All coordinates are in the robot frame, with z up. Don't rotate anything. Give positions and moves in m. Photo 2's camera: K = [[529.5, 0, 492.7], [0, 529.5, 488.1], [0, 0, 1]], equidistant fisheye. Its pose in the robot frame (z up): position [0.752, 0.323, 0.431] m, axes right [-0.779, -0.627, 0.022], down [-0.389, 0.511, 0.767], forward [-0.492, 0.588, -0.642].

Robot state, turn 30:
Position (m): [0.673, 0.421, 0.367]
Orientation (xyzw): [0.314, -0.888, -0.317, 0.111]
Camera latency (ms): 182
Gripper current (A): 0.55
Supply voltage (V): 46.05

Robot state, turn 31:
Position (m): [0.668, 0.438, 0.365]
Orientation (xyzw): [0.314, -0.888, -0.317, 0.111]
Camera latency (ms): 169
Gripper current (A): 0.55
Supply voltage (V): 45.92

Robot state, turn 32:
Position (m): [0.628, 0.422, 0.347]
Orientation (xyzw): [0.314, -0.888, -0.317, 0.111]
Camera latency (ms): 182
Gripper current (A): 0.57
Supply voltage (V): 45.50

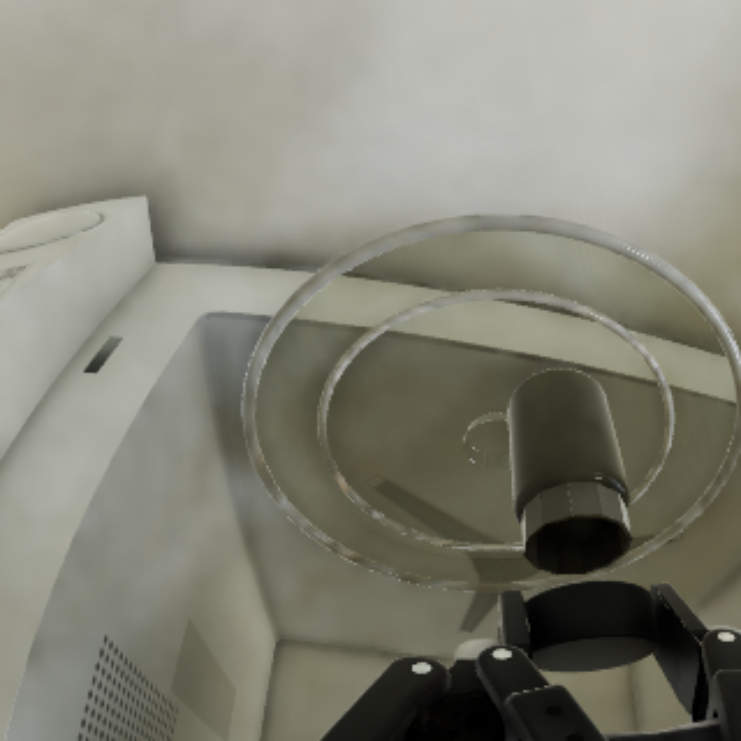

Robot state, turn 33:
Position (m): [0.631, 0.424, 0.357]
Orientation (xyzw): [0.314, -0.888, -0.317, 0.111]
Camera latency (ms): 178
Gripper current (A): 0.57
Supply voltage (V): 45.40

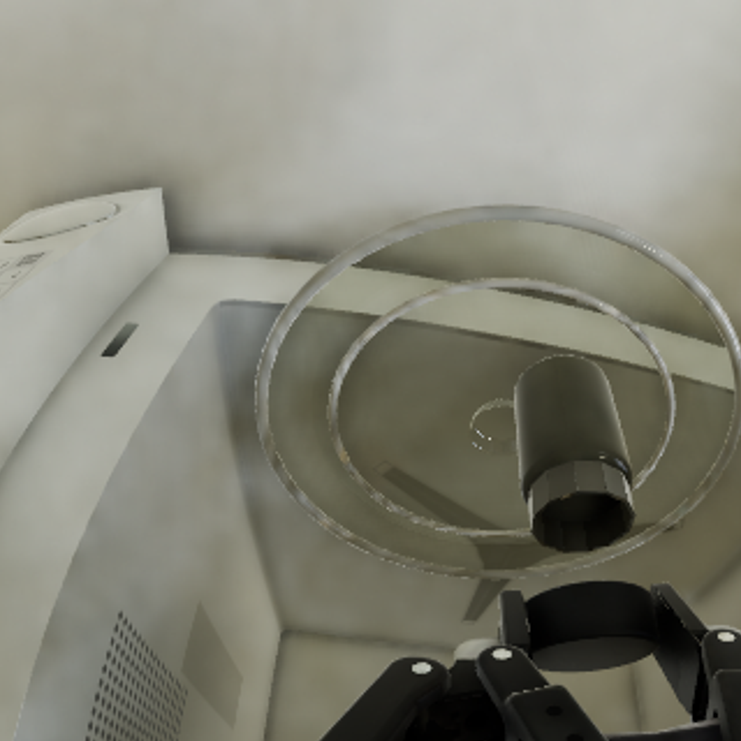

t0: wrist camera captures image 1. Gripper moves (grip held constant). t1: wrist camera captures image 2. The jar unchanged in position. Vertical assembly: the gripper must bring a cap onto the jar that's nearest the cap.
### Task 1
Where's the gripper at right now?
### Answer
[0.631, 0.424, 0.357]

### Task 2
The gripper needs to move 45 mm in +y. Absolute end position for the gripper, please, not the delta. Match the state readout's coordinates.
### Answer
[0.631, 0.469, 0.357]

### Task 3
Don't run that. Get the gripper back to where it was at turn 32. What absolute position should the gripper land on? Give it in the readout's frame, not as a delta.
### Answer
[0.628, 0.422, 0.347]
